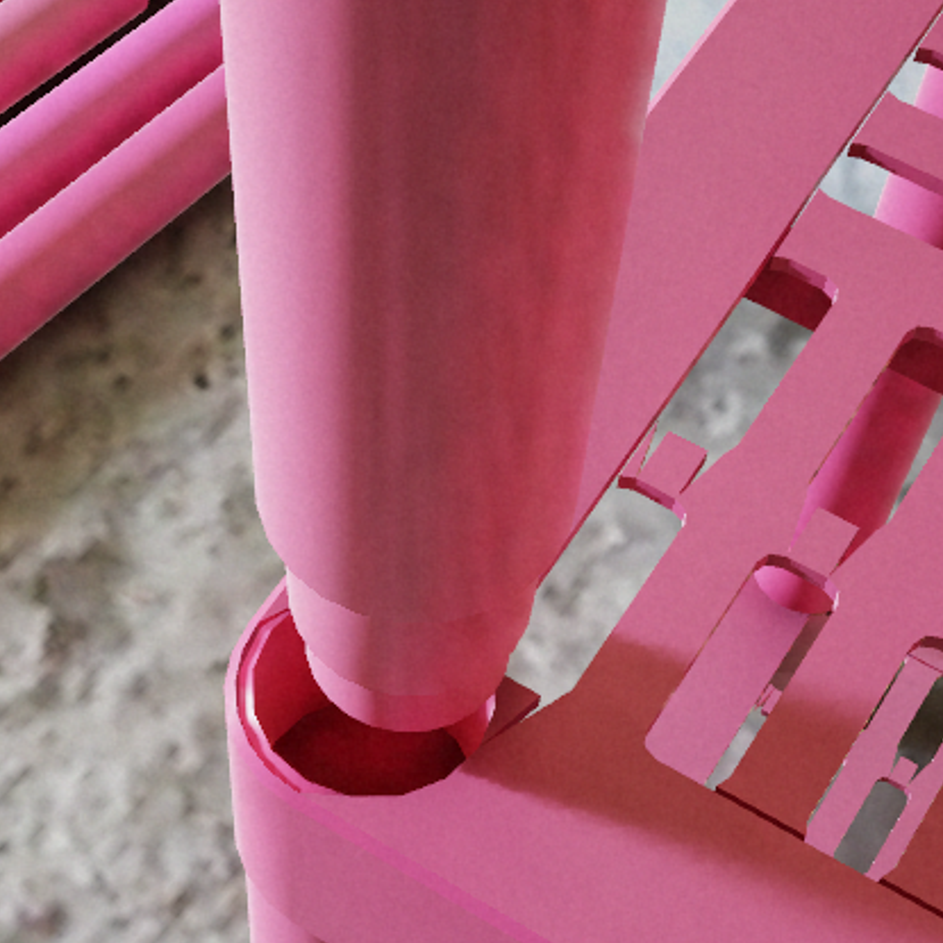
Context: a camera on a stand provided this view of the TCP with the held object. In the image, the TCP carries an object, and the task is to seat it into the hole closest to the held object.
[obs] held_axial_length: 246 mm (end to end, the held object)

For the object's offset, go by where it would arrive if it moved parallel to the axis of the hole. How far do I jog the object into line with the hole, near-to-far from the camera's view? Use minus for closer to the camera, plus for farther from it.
-3.4 mm
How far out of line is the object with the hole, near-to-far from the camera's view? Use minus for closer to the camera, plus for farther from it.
+3.4 mm
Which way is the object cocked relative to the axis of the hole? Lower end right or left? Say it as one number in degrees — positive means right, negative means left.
0.9
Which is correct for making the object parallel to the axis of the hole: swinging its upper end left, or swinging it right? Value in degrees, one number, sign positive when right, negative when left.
0.9
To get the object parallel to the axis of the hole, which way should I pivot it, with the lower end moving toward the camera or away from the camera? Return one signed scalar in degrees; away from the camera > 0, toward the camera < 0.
-0.7
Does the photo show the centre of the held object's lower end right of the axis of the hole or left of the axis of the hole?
Right
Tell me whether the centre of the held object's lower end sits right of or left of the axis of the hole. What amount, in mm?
Right, 2.8 mm
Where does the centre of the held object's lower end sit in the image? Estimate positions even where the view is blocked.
(408, 640)
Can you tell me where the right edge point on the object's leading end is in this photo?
(511, 646)
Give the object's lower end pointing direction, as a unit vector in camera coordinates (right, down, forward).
[0.01, 0.44, 0.90]
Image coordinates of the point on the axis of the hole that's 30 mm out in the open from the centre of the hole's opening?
(384, 497)
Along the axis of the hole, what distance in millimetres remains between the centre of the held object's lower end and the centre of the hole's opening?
3.0 mm
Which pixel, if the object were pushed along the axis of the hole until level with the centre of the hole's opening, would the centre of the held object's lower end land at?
(406, 657)
